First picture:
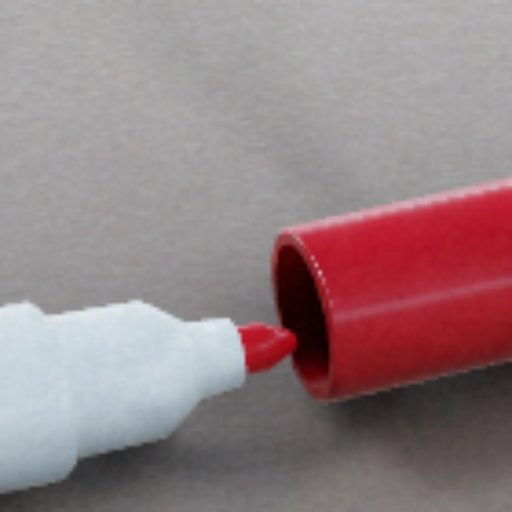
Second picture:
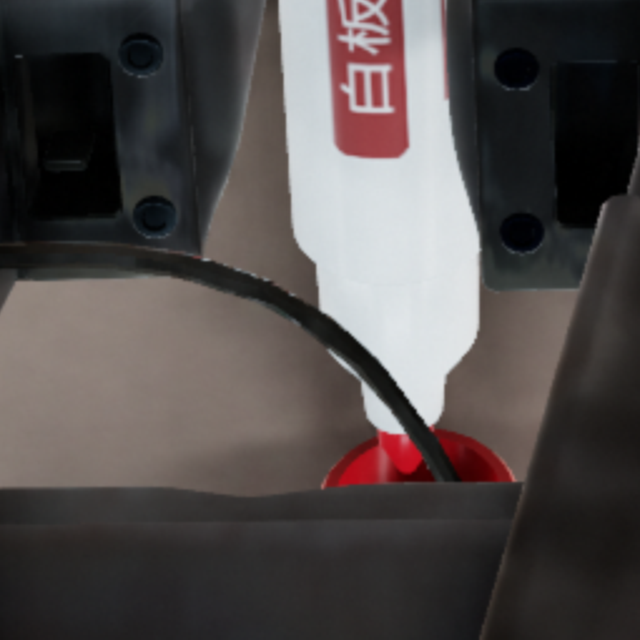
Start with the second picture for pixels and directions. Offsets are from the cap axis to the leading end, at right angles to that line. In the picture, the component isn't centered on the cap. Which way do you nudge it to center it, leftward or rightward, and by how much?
Rightward, 0.8 mm
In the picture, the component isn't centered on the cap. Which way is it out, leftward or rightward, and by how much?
Leftward, 0.8 mm
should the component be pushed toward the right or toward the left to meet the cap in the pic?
toward the right
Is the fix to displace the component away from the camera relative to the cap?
No
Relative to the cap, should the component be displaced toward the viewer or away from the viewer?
Toward the viewer
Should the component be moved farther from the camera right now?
No
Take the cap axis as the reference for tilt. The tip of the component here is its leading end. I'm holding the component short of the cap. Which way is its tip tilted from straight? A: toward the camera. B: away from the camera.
B
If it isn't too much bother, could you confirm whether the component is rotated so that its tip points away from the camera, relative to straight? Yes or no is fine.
Yes
